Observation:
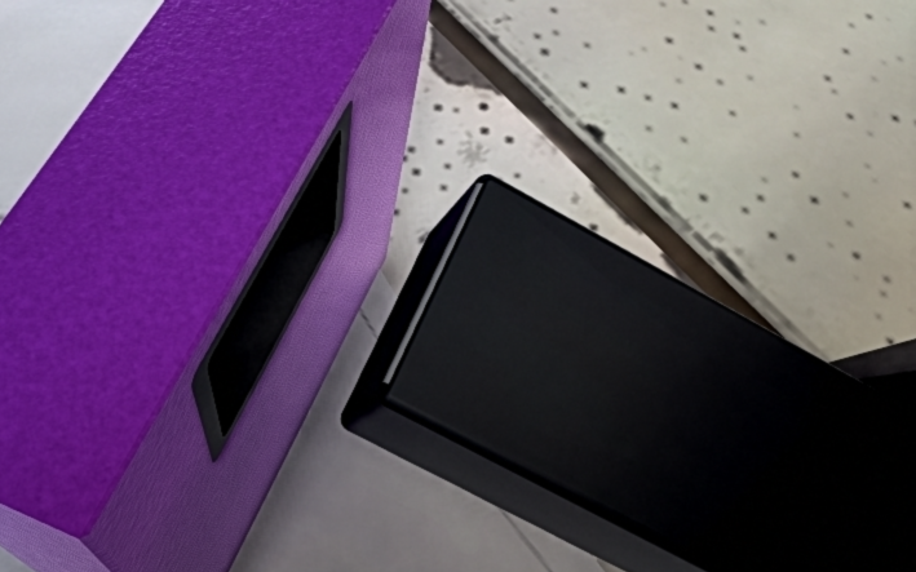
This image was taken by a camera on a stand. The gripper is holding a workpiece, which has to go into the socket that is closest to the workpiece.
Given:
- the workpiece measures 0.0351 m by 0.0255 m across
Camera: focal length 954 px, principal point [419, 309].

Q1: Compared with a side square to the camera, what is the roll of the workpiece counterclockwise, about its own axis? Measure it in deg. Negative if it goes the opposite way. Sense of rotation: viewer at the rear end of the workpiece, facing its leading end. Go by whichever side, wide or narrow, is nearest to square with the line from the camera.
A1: -20
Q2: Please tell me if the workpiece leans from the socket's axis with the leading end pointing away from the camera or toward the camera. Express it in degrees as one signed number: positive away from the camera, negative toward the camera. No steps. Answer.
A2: -12
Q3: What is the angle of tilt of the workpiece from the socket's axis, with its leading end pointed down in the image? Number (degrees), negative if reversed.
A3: -5
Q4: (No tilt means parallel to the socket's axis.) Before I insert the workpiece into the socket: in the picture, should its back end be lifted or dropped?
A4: Lifted
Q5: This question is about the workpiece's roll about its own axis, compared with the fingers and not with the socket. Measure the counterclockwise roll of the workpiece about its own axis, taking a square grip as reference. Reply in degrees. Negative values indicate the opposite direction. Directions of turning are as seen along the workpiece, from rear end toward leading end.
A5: -1
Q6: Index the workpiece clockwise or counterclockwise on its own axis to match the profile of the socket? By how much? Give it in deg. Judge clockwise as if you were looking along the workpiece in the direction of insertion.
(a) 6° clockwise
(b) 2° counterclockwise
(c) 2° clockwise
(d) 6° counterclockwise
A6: a
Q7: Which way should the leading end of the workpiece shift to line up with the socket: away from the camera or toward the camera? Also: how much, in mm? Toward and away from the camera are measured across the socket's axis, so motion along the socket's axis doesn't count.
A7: Away, 6 mm
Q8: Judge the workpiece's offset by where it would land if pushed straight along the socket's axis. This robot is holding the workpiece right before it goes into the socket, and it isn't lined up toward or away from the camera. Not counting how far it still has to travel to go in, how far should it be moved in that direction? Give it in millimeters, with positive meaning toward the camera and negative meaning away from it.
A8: -6 mm
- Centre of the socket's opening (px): [280, 288]
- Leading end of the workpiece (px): [406, 301]
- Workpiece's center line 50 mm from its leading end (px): [706, 461]
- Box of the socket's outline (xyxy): [206, 125, 341, 439]
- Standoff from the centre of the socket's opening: 18 mm
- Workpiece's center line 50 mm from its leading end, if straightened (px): [744, 445]
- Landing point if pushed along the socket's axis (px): [287, 251]
